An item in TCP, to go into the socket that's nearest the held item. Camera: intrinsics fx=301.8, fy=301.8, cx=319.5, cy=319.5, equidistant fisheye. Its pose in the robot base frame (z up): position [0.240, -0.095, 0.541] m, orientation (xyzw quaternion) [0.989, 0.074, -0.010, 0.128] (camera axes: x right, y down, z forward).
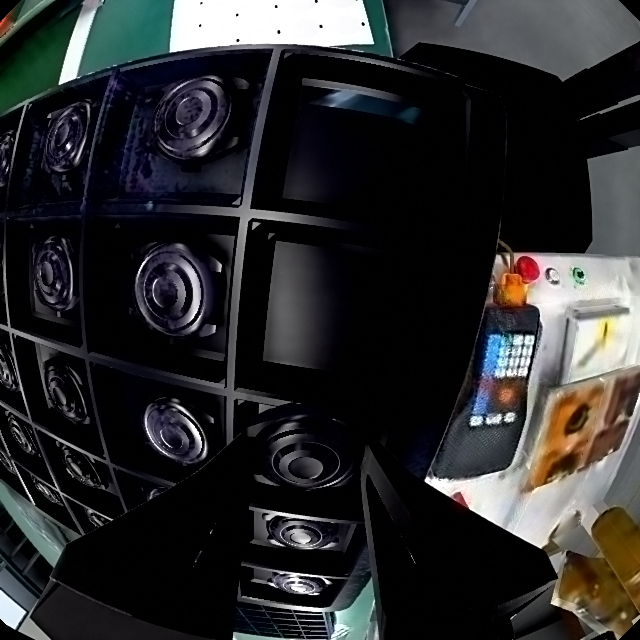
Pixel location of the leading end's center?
(306, 441)
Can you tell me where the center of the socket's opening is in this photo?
(314, 472)
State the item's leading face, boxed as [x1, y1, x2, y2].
[251, 398, 361, 474]
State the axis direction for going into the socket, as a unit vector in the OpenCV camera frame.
[0.04, -0.25, 0.97]
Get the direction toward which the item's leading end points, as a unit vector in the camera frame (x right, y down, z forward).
[-0.02, -0.39, 0.92]
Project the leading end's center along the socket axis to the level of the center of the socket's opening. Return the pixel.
(307, 431)
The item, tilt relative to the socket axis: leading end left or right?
Left
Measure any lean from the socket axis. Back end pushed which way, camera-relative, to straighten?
Toward the camera.
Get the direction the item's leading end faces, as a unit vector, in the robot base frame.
[-0.08, 0.13, -0.99]
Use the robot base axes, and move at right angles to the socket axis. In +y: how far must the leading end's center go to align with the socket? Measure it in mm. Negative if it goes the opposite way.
-21
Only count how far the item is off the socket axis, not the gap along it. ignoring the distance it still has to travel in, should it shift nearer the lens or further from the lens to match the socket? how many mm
further from the lens, 21 mm
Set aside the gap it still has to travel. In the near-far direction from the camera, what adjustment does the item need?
Move it farther from the camera.
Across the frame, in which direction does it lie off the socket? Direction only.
left
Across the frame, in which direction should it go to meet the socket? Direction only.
right
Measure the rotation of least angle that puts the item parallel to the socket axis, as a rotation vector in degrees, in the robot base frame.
[-8, -5, 0]
